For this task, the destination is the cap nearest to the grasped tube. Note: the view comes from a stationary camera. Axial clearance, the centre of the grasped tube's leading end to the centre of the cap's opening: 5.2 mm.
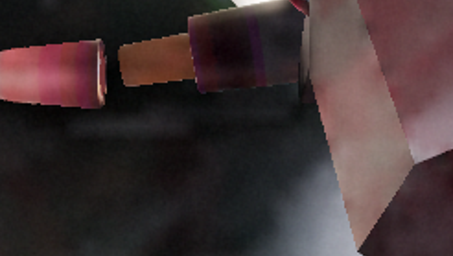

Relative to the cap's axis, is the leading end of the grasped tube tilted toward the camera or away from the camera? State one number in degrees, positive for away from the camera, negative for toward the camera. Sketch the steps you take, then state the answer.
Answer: If it were straight, the grasped tube would be seen about 84° from end-on
It's seen about 83° from end-on
Its rear end leans 84 - 83 = 1° toward the camera, so its leading end points away from the camera
=> 1
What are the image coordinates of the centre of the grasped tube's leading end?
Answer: [122, 66]
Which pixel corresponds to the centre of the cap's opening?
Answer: [102, 74]
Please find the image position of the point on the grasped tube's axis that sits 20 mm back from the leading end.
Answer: [195, 54]
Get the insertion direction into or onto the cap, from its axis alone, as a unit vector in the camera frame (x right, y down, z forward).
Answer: [-0.99, 0.01, 0.16]
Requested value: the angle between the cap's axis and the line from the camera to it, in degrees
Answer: 82°
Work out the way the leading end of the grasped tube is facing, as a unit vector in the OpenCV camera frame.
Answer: [-0.97, 0.16, 0.17]
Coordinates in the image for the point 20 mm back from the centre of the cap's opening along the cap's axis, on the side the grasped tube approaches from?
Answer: [177, 73]
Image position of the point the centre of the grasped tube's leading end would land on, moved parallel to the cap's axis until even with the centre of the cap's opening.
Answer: [102, 66]
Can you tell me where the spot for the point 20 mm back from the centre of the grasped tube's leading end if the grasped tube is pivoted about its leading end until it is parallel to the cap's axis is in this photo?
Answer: [196, 65]
